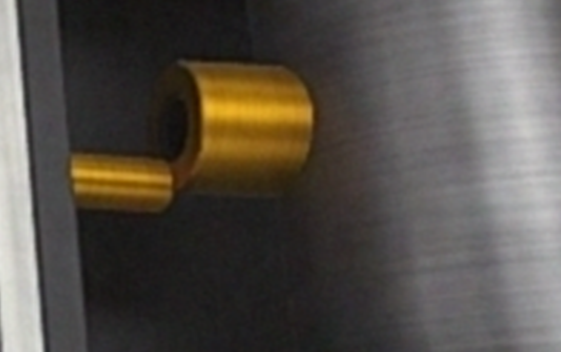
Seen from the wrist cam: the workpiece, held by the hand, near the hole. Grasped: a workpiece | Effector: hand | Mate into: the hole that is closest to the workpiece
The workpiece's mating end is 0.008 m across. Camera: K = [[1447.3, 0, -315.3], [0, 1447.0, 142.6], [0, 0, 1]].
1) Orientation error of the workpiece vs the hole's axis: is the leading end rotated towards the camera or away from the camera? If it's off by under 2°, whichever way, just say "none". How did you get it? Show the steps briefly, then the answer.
If it were straight, the workpiece would be seen about 67° from end-on
It's seen about 62° from end-on
Its rear end leans 67 - 62 = 5° towards the camera, so its leading end points away from the camera
Answer: Away

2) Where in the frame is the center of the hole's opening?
[173, 127]

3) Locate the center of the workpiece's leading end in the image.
[163, 186]

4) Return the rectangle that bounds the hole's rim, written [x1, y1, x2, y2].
[160, 96, 186, 158]

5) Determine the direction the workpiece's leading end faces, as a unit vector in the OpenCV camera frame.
[0.98, 0.07, 0.17]

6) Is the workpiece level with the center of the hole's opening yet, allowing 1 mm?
Yes

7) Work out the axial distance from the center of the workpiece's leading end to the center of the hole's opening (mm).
0.5 mm

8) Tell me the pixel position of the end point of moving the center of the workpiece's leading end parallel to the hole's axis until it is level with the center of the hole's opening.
[166, 186]

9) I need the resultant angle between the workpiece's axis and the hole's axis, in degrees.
5°
